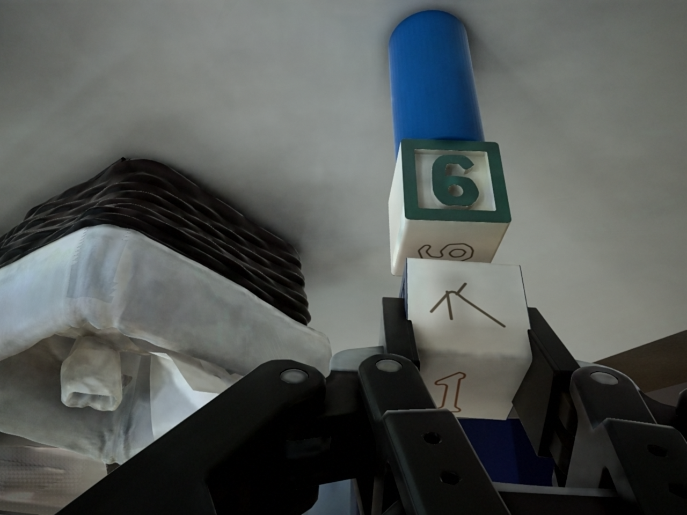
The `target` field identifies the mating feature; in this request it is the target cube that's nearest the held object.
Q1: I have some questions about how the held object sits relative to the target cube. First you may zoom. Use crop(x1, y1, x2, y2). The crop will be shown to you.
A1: crop(280, 160, 580, 460)
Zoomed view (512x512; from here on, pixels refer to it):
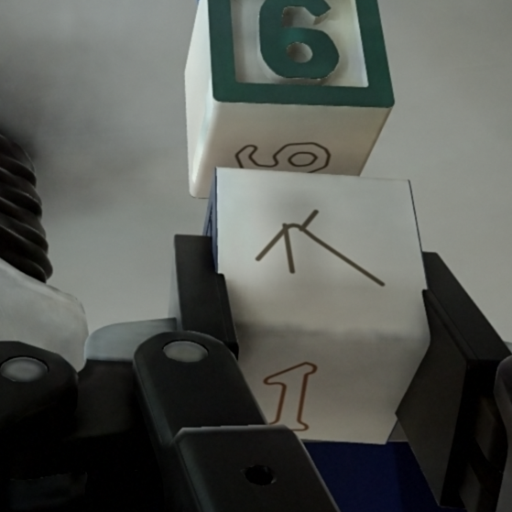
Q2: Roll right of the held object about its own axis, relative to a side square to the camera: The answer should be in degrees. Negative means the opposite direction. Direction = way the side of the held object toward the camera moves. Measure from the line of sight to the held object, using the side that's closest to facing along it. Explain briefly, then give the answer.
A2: Across its leading end, its midline runs from (203, 224) to (386, 236)
Square to the camera, that would run from (203, 238) to (389, 222)
So it's rolled about 14° right
So: +14
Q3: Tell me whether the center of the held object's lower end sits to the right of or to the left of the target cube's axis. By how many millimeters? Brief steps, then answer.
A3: Leading end at (295, 230), target cube at (286, 156)
Gap along the axis ≈ 13.6 mm
Pushed straight on, it lands at (287, 161)
Its miss has a component of 1.1 px right
Scale that way ≈ 5.89 px/mm
Offset = 1.1 / 5.89 = 0.2 mm
So: right, 0.2 mm
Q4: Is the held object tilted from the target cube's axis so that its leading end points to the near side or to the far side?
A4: far side
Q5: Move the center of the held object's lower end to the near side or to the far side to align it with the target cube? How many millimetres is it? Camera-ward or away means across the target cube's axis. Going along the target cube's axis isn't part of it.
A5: near side, 1.6 mm
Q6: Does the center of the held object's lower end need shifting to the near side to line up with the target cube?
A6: yes
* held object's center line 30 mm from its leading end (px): (310, 389)
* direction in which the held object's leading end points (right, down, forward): [0.04, -0.74, 0.67]
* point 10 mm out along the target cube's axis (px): (291, 207)
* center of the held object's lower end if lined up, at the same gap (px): (293, 226)
